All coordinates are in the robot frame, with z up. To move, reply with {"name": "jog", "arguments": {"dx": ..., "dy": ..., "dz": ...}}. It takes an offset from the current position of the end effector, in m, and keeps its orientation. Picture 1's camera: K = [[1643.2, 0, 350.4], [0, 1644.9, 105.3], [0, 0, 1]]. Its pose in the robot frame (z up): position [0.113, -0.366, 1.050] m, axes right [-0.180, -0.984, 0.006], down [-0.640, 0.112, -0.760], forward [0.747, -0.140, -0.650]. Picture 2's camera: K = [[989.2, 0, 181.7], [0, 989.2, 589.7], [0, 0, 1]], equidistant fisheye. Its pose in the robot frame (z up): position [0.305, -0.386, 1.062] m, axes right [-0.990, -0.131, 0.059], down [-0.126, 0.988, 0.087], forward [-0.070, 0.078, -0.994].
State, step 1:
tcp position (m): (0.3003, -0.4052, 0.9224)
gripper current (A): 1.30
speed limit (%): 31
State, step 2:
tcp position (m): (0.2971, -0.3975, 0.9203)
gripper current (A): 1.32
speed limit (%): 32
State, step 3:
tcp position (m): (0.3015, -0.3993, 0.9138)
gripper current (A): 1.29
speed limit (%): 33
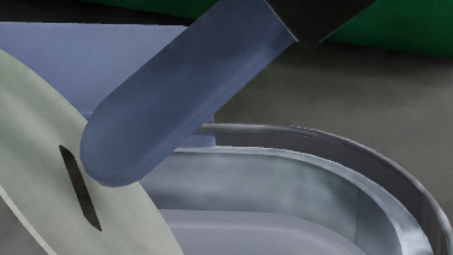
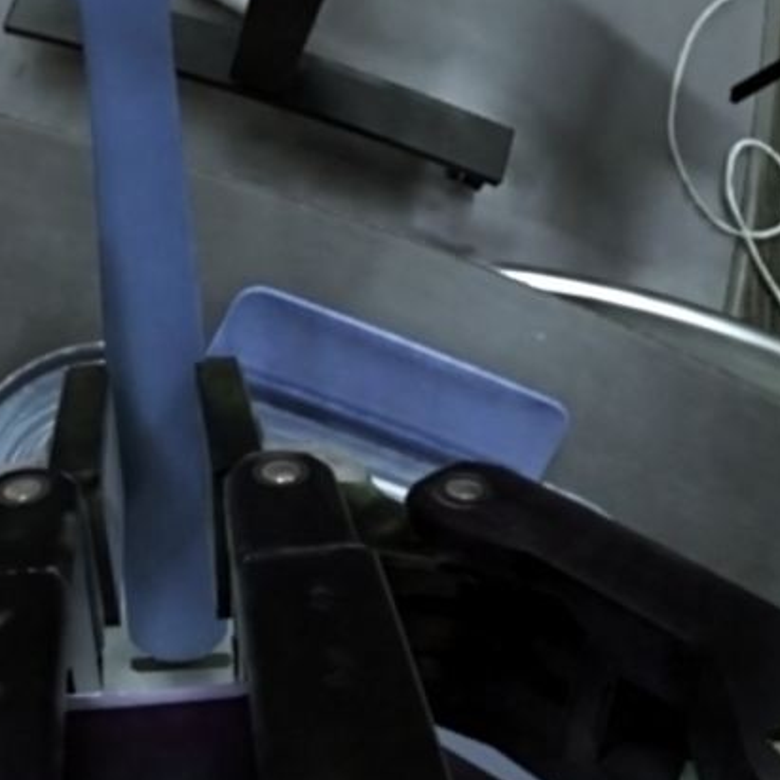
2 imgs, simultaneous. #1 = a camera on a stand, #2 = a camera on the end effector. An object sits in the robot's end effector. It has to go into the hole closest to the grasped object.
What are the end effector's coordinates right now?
(0.3015, -0.3993, 0.9138)
